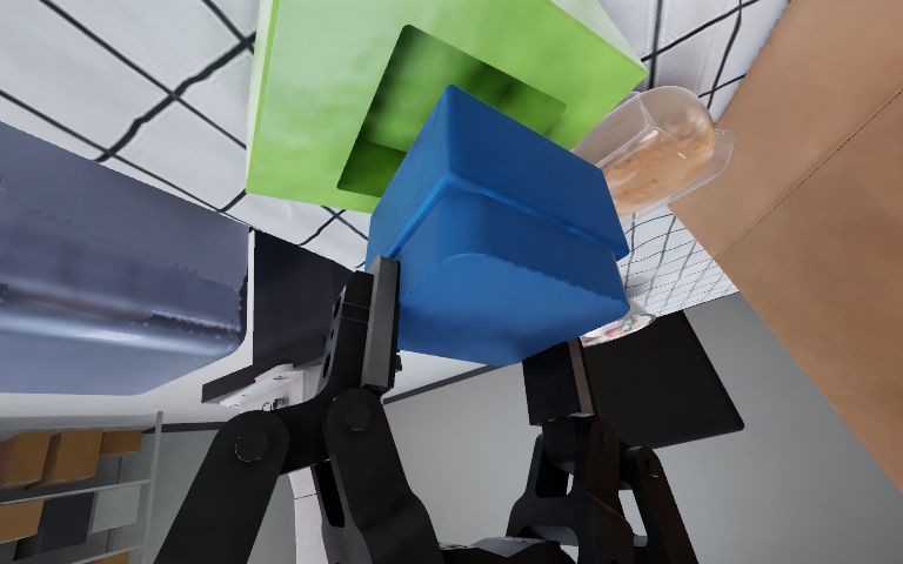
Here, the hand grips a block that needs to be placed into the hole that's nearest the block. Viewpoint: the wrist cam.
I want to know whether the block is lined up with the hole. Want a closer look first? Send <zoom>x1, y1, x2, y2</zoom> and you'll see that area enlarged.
<zoom>240, 0, 780, 540</zoom>
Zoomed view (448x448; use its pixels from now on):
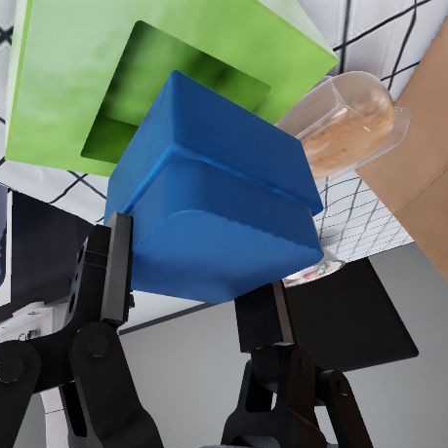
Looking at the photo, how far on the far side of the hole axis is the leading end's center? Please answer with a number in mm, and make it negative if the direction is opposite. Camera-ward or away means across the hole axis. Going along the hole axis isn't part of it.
+10.1
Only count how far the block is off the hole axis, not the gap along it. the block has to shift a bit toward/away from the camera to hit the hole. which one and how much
toward, 10.1 mm
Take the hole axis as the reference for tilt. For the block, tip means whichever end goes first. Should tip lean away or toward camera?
toward
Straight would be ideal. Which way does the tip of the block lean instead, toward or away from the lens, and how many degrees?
Away from the lens, 8°
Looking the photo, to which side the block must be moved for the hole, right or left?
Left
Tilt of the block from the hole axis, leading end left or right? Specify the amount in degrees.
right, 10 degrees
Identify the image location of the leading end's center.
(198, 160)
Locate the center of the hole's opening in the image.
(172, 123)
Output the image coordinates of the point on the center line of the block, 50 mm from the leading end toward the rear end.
(207, 259)
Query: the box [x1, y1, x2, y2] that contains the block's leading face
[107, 65, 302, 214]
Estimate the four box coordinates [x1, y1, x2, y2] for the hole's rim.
[79, 18, 273, 178]
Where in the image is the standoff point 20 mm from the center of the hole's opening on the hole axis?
(182, 157)
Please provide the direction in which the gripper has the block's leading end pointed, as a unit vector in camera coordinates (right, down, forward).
[-0.02, -0.86, 0.51]
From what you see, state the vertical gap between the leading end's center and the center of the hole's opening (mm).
16.7 mm
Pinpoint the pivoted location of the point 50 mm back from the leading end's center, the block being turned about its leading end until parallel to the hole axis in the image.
(231, 261)
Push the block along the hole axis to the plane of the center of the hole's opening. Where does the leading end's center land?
(189, 133)
